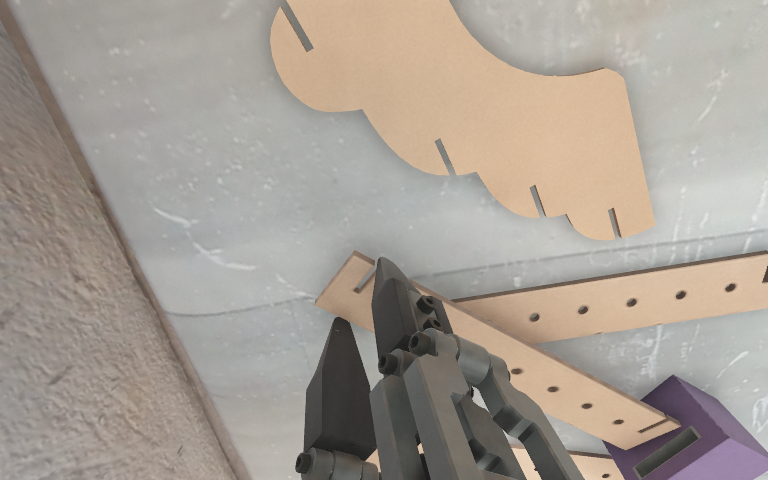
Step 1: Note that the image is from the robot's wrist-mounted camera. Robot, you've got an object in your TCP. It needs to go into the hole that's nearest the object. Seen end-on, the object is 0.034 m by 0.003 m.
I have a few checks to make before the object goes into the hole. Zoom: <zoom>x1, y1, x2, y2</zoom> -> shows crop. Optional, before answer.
<zoom>400, 150, 730, 480</zoom>
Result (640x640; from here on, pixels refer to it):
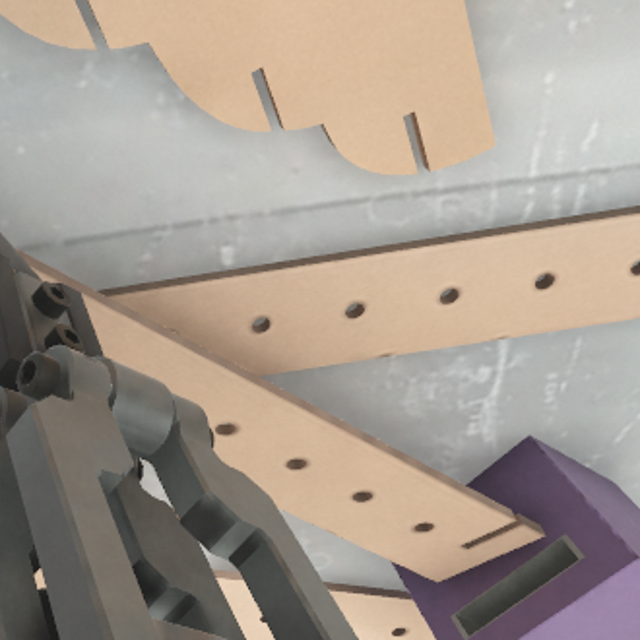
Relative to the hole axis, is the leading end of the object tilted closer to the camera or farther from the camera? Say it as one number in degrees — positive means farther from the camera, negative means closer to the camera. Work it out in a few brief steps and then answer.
Leading end at (486, 554)
50 mm back along its center line: (363, 493)
If it were straight, that would be at (362, 494)
The difference has a component of 0.5 px closer to the camera
At about 3.35 px/mm, that's 0.5 / 3.35 = 0.1 mm
Its rear end leans asin(0.1 / 50) = 0° that way
=> 0
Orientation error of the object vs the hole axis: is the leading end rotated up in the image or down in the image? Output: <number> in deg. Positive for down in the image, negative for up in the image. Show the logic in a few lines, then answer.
Leading end at (486, 554)
50 mm back along its center line: (363, 493)
If it were straight, that would be at (362, 494)
The difference has a component of 1.4 px up in the image
At about 3.85 px/mm, that's 1.4 / 3.85 = 0.4 mm
Its rear end leans asin(0.4 / 50) = 0° that way
=> 0
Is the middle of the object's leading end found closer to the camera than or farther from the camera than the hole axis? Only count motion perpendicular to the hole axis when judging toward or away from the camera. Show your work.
Leading end at (486, 554), hole at (514, 588)
Gap along the axis ≈ 3.7 mm
Pushed straight in, it lands at (495, 558)
Its miss has a component of 27.1 px farther from the camera
Scale that way ≈ 3.88 px/mm
Offset = 27.1 / 3.88 = 7.0 mm
=> Farther
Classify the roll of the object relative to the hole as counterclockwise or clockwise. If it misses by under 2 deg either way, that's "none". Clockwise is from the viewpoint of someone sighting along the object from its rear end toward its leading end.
Clockwise
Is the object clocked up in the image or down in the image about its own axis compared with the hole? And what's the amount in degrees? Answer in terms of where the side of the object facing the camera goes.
Down, 11 deg
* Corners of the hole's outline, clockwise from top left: (455, 614), (561, 538), (579, 559), (468, 636)
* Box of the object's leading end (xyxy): [433, 525, 545, 582]
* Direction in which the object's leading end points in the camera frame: [0.84, 0.46, 0.28]
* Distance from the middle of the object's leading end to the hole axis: 8.6 mm
